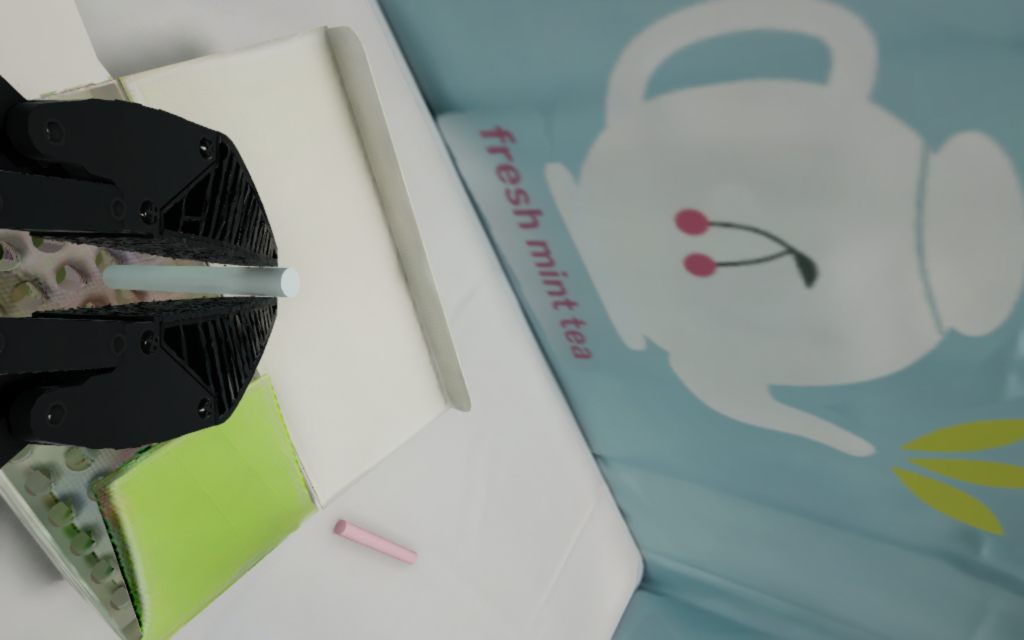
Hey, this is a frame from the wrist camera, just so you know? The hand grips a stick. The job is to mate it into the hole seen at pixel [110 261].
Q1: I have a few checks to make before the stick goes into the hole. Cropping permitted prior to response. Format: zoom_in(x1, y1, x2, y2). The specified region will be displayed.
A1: zoom_in(70, 220, 180, 330)
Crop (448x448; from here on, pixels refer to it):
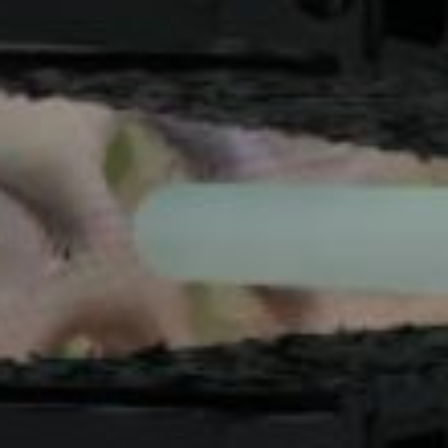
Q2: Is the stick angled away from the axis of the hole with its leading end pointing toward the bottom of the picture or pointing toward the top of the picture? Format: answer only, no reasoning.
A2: down
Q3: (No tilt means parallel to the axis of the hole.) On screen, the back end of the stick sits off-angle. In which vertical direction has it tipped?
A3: Up
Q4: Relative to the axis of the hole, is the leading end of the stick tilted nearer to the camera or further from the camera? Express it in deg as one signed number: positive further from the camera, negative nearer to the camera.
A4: -18.0
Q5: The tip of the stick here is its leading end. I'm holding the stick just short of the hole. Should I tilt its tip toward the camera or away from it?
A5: Away from the camera.
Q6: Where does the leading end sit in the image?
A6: [173, 232]
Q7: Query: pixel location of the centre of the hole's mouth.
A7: [164, 170]
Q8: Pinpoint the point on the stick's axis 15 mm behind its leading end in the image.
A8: [313, 236]
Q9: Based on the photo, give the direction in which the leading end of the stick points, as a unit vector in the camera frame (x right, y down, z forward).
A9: [-0.94, -0.05, 0.34]
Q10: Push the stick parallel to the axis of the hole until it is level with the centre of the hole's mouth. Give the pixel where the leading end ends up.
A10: [155, 227]
